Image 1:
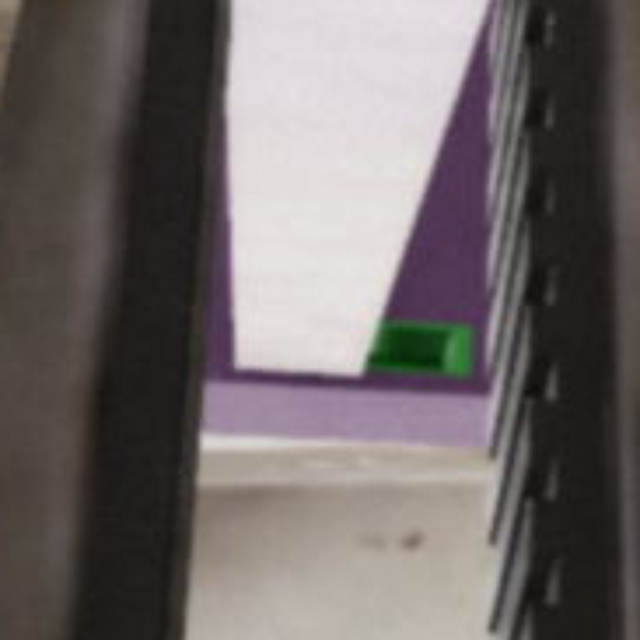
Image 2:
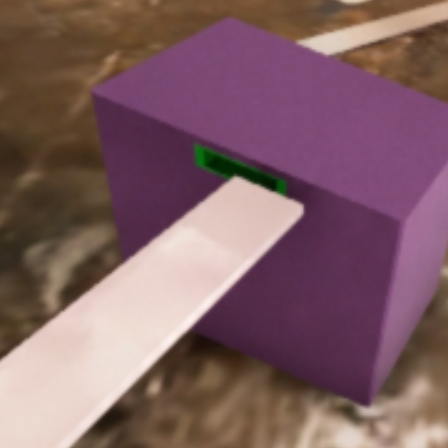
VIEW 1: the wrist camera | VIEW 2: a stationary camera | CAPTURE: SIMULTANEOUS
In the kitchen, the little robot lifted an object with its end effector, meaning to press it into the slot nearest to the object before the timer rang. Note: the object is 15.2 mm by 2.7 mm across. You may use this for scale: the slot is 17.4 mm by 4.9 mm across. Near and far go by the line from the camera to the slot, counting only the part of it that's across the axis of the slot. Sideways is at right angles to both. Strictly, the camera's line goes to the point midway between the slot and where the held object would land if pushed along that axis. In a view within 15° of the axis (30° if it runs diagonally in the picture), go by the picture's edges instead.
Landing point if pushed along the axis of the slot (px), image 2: [284, 180]
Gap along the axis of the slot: 5 mm
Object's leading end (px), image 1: [299, 360]
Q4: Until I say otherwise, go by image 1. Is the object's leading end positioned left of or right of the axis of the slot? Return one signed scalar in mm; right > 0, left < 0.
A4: -11
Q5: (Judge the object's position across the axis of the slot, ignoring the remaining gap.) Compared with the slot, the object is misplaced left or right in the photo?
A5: Left
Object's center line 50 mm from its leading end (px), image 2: [28, 407]
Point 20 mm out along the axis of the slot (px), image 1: [392, 315]
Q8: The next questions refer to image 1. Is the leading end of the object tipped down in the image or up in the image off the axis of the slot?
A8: Up
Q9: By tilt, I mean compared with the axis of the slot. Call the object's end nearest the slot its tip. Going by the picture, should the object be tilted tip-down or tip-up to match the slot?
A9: tip-down
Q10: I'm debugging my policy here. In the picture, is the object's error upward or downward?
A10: Downward
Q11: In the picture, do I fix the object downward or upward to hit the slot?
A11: Fix it upward in the picture.
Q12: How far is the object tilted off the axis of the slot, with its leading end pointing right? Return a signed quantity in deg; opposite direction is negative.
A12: 0
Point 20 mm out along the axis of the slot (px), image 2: [167, 234]
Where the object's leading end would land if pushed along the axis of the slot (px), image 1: [298, 367]
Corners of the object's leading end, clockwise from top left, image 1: [237, 345], [362, 352], [360, 375], [235, 367]
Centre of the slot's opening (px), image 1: [383, 346]
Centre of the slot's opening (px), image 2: [240, 173]
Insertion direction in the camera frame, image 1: [-0.10, 0.38, 0.92]
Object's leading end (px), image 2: [269, 195]
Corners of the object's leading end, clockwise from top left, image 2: [235, 175], [303, 204], [302, 214], [235, 186]
